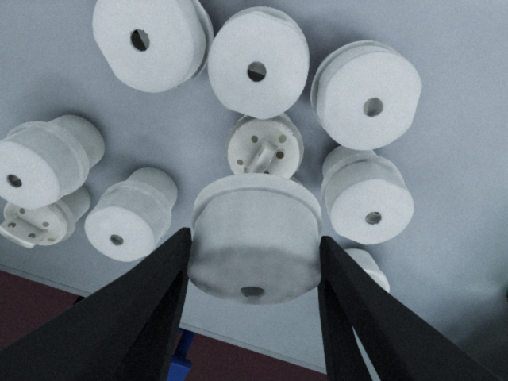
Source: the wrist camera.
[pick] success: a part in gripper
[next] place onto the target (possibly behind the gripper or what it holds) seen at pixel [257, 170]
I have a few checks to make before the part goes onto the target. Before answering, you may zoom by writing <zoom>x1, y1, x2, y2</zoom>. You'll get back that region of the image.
<zoom>140, 90, 390, 340</zoom>
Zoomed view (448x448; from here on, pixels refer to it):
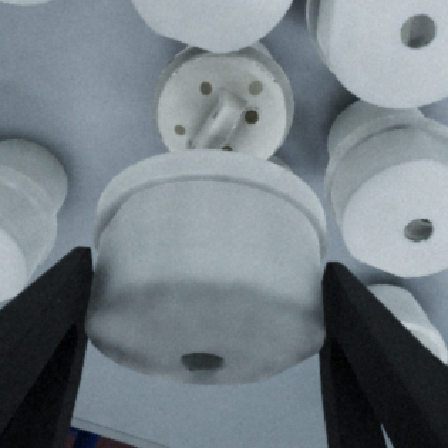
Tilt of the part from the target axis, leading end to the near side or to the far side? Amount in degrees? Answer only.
18° to the near side
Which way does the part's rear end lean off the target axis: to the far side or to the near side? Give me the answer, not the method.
far side
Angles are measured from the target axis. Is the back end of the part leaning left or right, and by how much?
Right, 3°
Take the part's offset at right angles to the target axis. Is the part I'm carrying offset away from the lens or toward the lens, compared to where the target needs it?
It's offset toward the lens.
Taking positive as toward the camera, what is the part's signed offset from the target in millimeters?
+2.1 mm
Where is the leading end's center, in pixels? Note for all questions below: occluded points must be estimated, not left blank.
(210, 227)
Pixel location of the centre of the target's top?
(211, 144)
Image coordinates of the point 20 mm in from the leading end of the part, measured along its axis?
(205, 308)
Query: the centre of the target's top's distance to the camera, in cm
16.0 cm
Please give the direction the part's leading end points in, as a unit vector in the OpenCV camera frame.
[0.05, -0.75, 0.66]
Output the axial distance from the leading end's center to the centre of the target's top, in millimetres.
45.3
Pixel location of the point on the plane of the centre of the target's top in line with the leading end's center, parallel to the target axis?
(219, 138)
